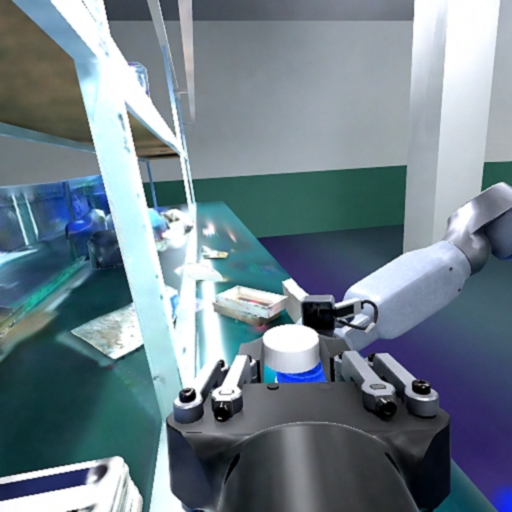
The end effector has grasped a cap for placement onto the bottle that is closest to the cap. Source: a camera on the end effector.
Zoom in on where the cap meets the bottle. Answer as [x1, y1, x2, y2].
[240, 300, 350, 410]
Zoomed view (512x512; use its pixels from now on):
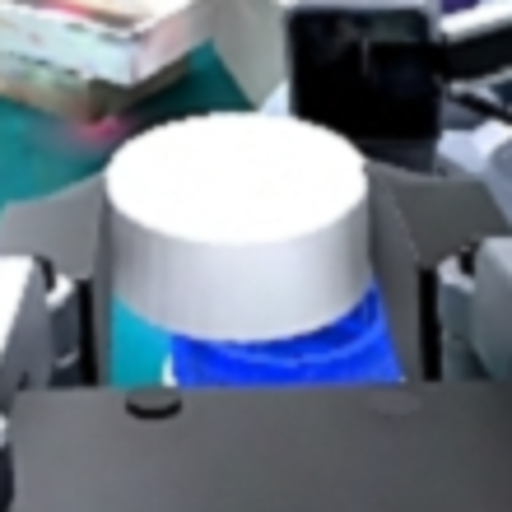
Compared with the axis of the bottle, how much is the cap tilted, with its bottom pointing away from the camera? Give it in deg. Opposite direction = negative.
-1
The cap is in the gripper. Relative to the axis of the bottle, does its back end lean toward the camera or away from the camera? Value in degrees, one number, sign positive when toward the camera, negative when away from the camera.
-1
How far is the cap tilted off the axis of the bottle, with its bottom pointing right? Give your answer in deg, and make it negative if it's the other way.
0
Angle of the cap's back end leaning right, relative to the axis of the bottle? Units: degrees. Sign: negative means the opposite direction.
0
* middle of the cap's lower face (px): (239, 268)
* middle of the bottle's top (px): (283, 301)
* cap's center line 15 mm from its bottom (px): (235, 169)
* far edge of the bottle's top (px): (280, 244)
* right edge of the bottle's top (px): (394, 301)
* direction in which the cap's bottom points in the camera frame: [0.06, 0.97, 0.23]
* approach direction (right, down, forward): [0.06, 0.97, 0.25]
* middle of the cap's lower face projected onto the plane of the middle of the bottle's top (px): (240, 295)
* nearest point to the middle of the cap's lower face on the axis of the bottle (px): (282, 274)
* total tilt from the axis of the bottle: 1 degree
